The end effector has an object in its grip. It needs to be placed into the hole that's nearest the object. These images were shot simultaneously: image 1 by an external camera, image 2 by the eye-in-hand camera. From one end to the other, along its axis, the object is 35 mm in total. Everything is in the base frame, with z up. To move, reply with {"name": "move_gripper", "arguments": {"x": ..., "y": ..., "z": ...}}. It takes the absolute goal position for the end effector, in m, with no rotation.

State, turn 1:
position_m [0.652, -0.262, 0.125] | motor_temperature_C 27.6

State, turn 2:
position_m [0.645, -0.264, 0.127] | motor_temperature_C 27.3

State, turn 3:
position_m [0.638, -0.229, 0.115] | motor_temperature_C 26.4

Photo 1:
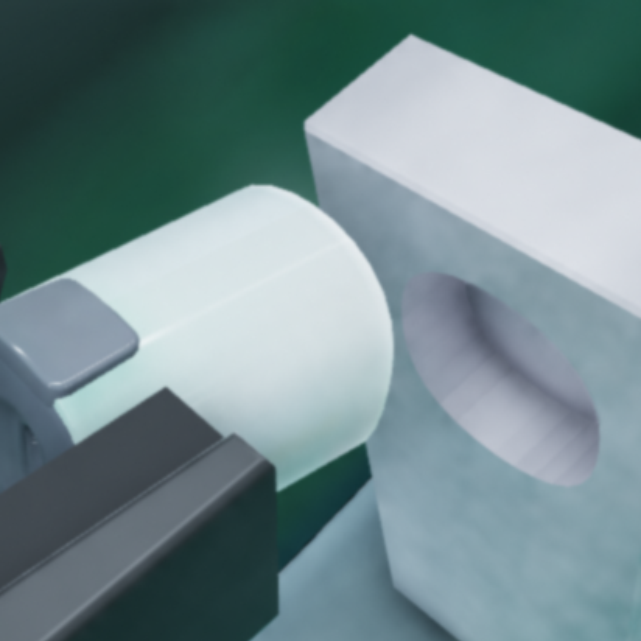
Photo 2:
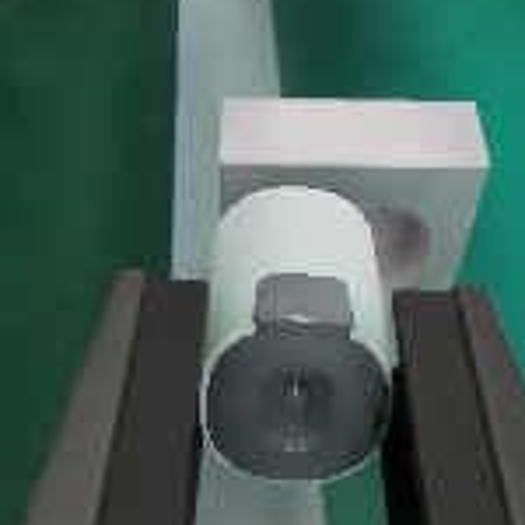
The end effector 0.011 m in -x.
{"name": "move_gripper", "arguments": {"x": 0.627, "y": -0.229, "z": 0.115}}
